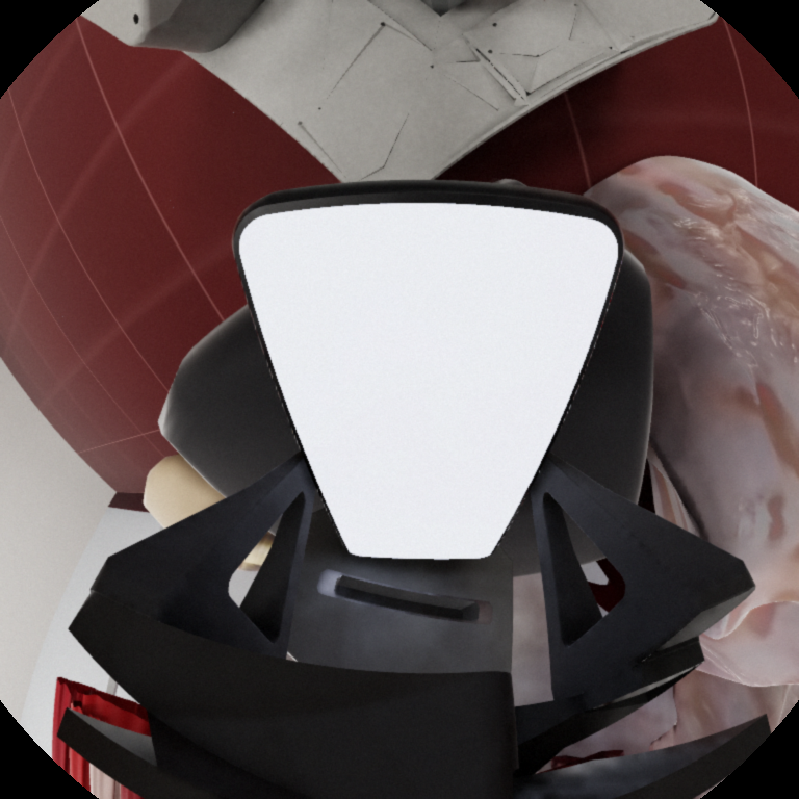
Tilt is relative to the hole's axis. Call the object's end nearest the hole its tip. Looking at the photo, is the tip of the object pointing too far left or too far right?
It's pointing too far right.

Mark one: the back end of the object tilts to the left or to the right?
left

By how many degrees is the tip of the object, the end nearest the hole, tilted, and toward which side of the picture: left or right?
18° to the right

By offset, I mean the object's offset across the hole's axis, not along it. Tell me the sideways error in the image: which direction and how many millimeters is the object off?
Right, 2.2 mm

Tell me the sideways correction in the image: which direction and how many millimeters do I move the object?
Left, 2.2 mm

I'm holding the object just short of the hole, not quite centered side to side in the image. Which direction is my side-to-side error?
Rightward.

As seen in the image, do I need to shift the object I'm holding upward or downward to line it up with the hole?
downward

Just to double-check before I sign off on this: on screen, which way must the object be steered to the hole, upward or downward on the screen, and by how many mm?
Downward, 24.6 mm

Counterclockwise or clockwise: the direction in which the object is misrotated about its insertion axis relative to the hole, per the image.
counterclockwise
